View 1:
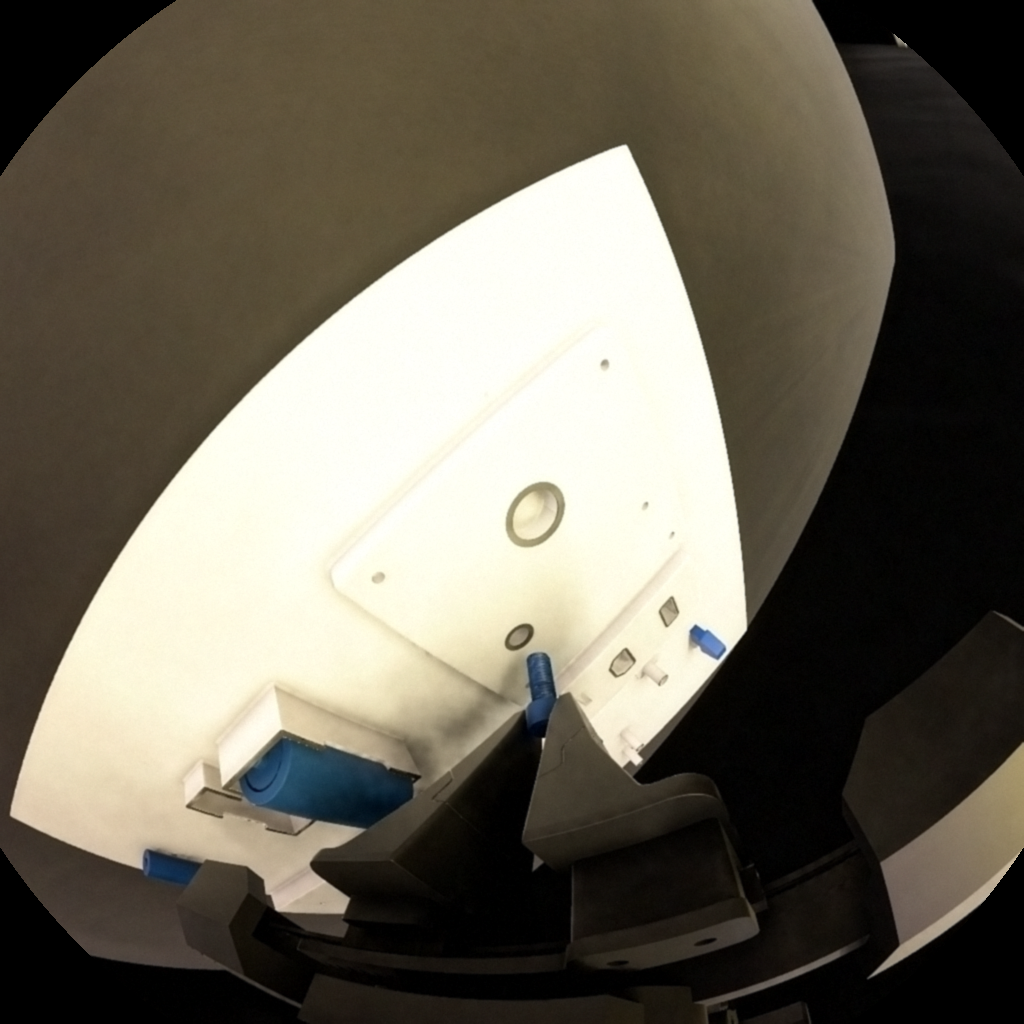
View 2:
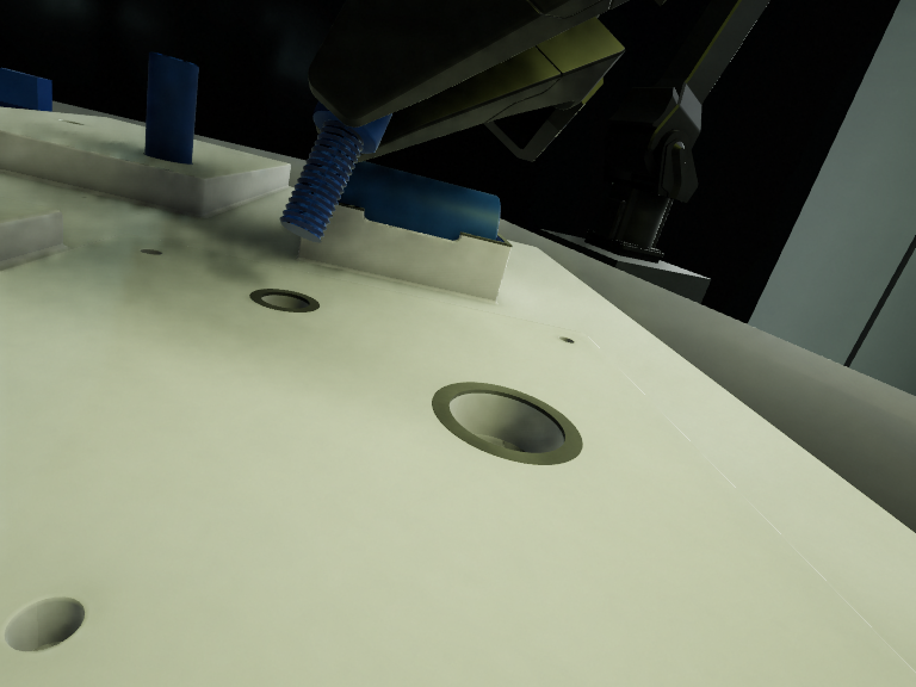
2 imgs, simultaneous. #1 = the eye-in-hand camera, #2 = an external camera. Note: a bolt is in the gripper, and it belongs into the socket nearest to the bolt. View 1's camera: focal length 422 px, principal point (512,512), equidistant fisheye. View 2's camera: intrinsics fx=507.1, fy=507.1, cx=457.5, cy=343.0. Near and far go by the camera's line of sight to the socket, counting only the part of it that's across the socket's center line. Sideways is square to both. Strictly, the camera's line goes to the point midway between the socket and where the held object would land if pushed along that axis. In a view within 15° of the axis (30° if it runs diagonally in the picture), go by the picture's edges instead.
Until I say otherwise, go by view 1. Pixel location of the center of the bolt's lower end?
(538,659)

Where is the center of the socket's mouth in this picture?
(519,637)

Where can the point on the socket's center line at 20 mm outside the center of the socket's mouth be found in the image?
(550,671)

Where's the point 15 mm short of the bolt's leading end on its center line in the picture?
(543,694)

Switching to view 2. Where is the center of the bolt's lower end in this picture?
(300,231)

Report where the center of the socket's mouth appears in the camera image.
(285,300)

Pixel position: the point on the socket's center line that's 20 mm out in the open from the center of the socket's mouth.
(301,192)

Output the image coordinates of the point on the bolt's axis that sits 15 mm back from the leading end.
(333,159)

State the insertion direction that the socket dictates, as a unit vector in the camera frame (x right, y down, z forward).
[-0.25, 0.91, 0.33]

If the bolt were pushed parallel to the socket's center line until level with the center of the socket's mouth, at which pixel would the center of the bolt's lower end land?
(289,300)

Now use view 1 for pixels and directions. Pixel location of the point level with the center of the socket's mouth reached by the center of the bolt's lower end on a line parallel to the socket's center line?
(518,637)

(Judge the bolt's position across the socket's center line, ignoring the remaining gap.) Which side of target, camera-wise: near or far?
Near.

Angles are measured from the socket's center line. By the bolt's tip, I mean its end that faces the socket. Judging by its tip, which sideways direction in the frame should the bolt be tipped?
Left

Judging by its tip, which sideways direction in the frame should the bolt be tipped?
Left

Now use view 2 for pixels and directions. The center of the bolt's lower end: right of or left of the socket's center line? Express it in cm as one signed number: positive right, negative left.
0.08

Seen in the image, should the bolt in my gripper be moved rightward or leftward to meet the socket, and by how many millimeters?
Leftward, 0.8 mm
